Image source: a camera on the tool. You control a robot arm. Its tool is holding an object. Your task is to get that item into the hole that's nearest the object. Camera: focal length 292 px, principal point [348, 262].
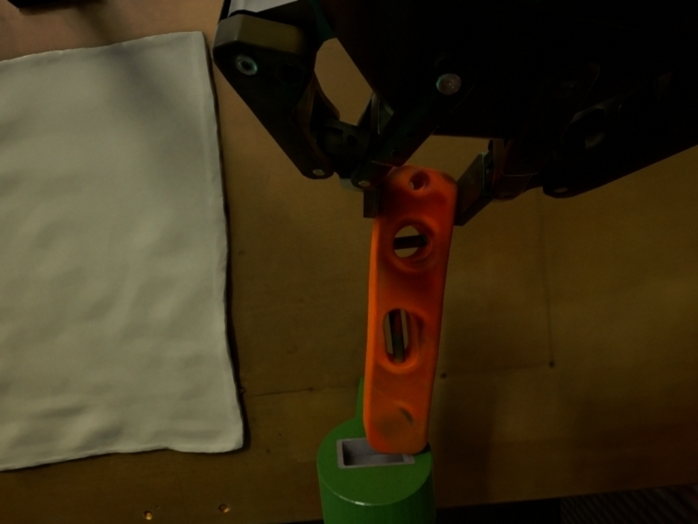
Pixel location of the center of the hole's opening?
[373, 450]
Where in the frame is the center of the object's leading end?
[392, 444]
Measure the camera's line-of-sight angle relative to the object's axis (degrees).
49
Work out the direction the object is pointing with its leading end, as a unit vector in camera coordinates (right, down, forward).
[-0.05, 0.99, 0.17]
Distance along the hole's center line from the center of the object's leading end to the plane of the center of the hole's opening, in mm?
2.2 mm
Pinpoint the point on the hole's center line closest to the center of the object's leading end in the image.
[373, 447]
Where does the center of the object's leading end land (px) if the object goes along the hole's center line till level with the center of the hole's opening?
[393, 447]
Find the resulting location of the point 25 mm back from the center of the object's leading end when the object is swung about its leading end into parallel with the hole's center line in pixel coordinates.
[389, 408]
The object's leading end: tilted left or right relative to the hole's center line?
Left
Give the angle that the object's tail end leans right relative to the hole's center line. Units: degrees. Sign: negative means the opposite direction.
8
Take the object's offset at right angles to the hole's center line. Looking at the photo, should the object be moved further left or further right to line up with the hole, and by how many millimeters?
Further left, 12.7 mm
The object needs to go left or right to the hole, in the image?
Left
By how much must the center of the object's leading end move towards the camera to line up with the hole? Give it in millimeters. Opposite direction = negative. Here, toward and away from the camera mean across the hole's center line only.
2.0
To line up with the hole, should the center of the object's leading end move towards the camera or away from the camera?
Towards
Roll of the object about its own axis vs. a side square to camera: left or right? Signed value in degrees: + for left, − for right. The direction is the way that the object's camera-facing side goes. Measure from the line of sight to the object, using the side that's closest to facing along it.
-12
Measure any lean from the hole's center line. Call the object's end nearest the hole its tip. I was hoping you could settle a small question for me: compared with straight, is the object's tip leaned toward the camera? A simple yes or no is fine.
No
